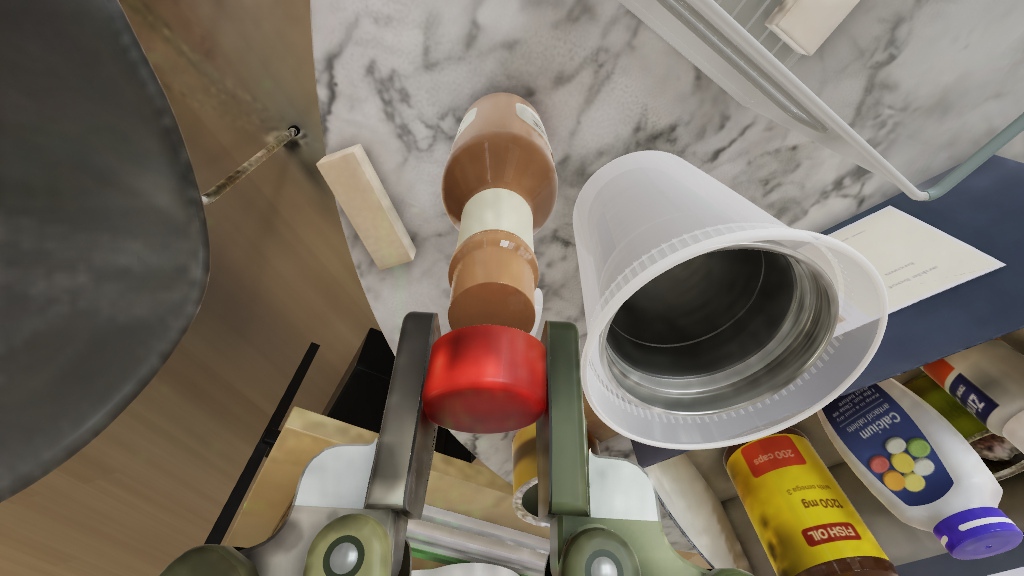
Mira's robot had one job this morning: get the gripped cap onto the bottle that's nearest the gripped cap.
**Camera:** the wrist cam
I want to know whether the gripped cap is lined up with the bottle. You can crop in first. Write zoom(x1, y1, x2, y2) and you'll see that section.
zoom(310, 180, 600, 470)
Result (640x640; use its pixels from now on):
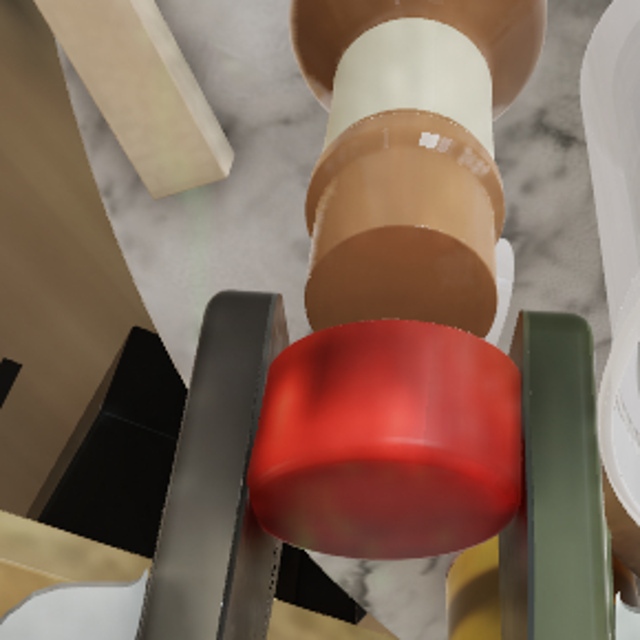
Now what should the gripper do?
Swing the gripped cap's back end 18° towards the camera, pivoting on its leading end. Move the gripped cap 0.6 mm right and 5.7 mm away from the camera. Then slide it straight on.
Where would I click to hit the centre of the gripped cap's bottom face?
[394, 390]
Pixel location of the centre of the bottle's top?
[401, 306]
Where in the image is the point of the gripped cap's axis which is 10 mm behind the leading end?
[389, 491]
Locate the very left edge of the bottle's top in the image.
[302, 304]
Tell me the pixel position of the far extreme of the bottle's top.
[400, 378]
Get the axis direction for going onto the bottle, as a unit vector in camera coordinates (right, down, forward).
[-0.03, -0.57, 0.82]
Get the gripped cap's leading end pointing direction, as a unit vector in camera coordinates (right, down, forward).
[0.01, -0.79, 0.61]
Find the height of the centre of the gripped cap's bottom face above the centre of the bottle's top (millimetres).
19.8 mm
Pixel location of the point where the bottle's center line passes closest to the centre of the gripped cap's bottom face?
[399, 432]
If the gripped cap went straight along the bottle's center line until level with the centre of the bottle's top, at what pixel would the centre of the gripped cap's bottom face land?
[397, 266]
